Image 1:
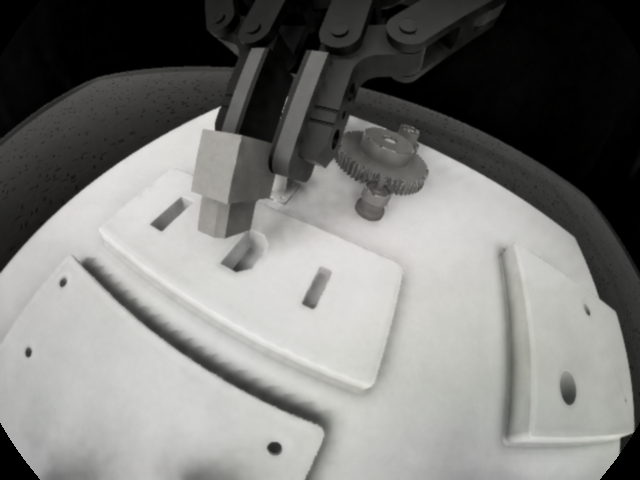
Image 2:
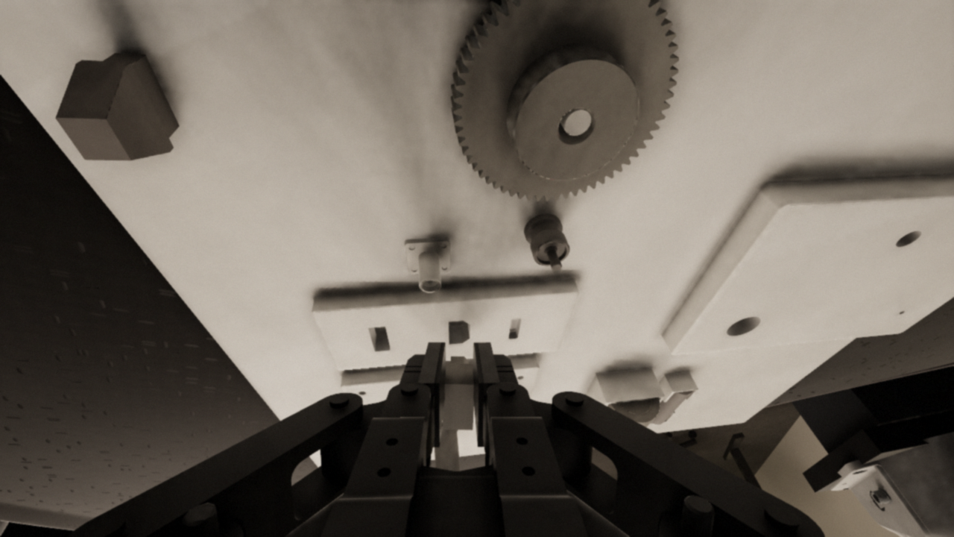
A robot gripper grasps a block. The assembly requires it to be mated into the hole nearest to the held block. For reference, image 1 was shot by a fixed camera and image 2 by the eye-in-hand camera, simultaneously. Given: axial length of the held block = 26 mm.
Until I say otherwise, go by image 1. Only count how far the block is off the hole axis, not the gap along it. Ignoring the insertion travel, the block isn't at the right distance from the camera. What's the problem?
It's too close to the camera.
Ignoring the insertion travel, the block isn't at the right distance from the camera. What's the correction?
Move it farther from the camera.
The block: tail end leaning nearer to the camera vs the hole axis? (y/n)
no
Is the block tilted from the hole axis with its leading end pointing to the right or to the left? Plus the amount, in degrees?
left, 13°
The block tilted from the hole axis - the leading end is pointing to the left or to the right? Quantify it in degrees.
left, 13°
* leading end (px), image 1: [227, 229]
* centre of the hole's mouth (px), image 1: [247, 250]
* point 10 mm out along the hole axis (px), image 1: [246, 231]
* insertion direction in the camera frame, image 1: [-0.19, 0.65, 0.73]
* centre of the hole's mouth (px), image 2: [459, 332]
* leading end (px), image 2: [459, 372]
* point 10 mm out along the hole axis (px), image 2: [461, 350]
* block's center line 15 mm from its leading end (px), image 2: [458, 391]
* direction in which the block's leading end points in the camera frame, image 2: [-0.03, -0.28, 0.96]
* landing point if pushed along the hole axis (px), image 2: [456, 341]
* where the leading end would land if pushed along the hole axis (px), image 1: [231, 263]
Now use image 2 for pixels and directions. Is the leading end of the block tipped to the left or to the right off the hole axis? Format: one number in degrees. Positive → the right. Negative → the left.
4
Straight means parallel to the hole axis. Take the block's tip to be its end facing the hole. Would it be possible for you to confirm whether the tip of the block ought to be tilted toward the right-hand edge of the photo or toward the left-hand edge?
It ought to be tilted toward the left-hand edge.
